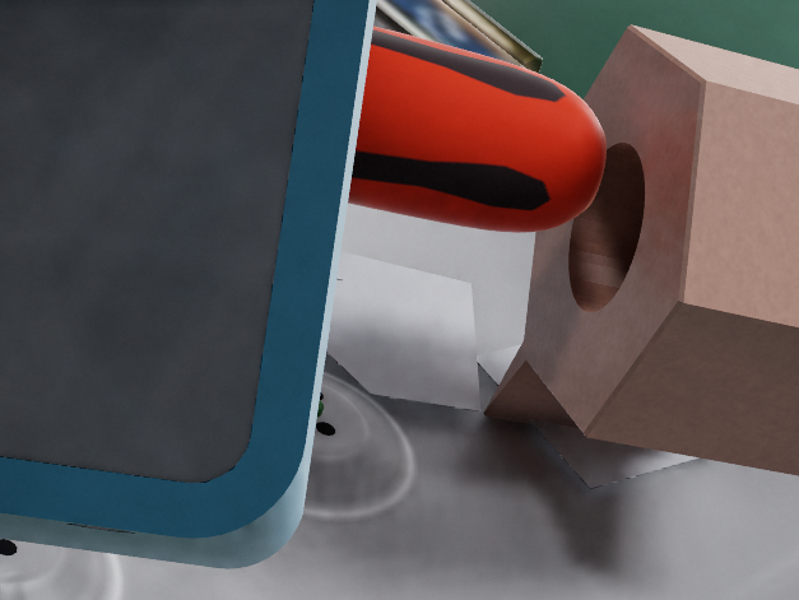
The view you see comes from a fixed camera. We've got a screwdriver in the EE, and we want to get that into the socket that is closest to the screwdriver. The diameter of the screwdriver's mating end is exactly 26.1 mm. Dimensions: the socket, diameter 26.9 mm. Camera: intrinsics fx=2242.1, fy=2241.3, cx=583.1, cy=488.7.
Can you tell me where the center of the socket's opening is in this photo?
(605, 227)
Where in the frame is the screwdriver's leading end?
(596, 170)
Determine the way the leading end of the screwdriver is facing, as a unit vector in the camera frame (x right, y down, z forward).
[0.93, 0.17, 0.33]
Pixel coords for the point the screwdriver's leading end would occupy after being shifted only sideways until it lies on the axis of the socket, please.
(581, 222)
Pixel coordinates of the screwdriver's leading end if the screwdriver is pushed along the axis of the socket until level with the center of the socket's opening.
(620, 176)
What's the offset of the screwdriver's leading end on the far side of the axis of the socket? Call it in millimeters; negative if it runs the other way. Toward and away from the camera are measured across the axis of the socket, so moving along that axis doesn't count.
-1.2
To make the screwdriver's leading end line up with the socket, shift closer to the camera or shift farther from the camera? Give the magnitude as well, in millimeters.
Farther, 1.2 mm
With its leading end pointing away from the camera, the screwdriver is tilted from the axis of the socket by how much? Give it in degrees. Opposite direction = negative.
-5
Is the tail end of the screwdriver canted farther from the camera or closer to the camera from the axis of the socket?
Farther
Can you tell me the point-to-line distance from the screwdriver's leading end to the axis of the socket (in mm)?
8.3 mm
